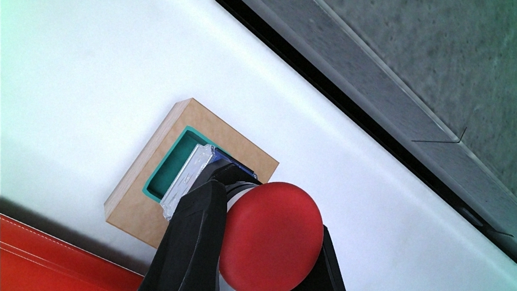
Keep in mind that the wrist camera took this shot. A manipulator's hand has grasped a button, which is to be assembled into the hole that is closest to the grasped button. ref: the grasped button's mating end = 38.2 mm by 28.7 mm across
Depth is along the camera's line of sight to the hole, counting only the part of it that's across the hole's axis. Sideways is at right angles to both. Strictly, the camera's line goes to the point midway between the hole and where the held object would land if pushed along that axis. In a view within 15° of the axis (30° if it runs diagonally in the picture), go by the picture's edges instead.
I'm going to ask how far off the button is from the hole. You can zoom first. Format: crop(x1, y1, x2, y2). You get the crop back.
crop(120, 71, 340, 291)
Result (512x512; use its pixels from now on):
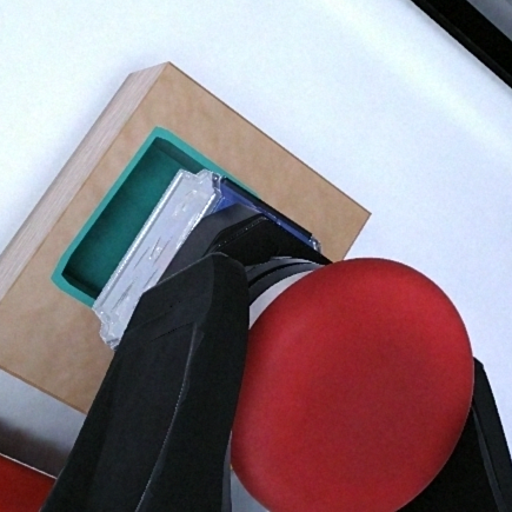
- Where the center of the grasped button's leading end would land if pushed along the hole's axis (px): (154, 248)
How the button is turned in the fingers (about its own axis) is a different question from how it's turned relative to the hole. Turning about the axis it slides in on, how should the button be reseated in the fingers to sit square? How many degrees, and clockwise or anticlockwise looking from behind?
6.3 degrees anticlockwise
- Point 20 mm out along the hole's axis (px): (182, 248)
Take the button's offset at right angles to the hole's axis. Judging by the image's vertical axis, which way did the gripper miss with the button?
Down
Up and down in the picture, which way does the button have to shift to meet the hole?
Up
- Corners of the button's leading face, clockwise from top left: (180, 167), (282, 233), (201, 365), (90, 308)
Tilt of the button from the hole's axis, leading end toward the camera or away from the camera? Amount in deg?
Toward, 5.5 degrees
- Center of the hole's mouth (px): (161, 238)
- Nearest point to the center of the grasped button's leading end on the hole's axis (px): (199, 257)
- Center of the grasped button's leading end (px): (191, 269)
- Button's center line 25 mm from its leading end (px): (234, 302)
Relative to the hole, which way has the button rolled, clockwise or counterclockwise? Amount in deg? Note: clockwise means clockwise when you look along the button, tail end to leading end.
Counterclockwise, 2.6 degrees
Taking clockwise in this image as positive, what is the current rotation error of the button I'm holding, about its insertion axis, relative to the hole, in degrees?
-2.6°
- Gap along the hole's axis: 33.7 mm
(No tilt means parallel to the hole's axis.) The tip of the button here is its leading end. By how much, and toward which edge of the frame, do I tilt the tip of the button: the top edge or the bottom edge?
3.6° toward the bottom edge
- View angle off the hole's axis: 15.2 degrees
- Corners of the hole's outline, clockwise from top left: (156, 132), (257, 203), (167, 343), (56, 276)
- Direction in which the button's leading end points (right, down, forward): [-0.46, -0.15, 0.88]
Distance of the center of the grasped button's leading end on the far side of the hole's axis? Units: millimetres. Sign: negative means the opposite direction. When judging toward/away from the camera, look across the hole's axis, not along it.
-0.4
